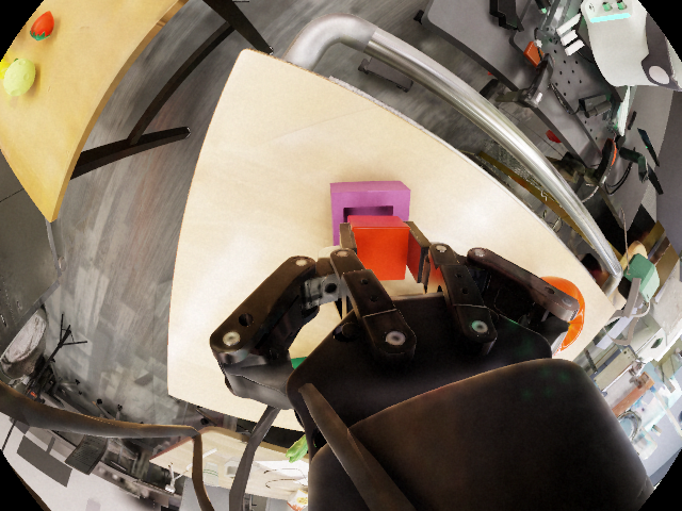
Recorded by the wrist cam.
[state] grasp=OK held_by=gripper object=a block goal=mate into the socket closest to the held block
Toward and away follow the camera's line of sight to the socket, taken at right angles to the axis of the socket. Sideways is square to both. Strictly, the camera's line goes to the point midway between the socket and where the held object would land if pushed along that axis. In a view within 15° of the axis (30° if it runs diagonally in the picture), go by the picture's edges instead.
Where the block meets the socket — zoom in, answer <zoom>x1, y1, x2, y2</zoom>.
<zoom>310, 170, 420, 280</zoom>
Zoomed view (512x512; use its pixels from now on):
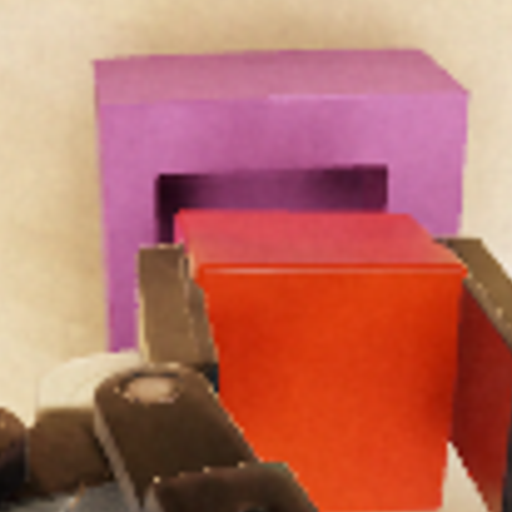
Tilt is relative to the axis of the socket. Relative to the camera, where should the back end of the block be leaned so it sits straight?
Away from the camera
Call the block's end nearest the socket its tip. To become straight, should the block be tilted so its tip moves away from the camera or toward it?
It should be tilted so its tip moves toward the camera.
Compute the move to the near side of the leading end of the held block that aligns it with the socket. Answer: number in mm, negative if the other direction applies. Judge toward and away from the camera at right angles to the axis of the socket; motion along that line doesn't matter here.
+2
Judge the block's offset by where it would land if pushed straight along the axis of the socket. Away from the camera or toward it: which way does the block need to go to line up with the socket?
toward
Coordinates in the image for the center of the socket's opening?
(272,277)
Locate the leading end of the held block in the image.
(289,324)
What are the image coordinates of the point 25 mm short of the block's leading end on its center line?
(324,391)
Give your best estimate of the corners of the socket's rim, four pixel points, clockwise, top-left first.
(154,174), (389,164), (377,371), (160,385)
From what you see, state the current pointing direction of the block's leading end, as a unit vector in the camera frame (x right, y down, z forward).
[-0.07, -0.38, 0.92]
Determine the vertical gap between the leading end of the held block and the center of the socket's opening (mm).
11 mm
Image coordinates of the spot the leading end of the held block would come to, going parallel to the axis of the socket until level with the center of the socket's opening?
(275,291)
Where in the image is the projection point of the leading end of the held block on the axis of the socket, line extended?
(285,310)
